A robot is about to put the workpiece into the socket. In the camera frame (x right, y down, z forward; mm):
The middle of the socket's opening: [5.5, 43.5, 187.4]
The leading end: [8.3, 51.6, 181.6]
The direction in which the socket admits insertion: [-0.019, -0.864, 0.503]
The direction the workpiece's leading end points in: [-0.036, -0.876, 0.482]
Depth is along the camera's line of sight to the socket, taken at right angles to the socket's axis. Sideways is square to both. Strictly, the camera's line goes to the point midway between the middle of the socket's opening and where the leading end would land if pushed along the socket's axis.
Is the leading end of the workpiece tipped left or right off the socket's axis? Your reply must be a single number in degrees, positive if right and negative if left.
-0.9
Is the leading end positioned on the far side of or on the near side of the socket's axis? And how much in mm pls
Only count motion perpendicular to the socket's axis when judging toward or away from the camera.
near side, 0.8 mm
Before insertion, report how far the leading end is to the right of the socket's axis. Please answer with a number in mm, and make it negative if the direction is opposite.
2.6
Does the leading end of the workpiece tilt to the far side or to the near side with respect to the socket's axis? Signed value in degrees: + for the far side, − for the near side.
-1.4
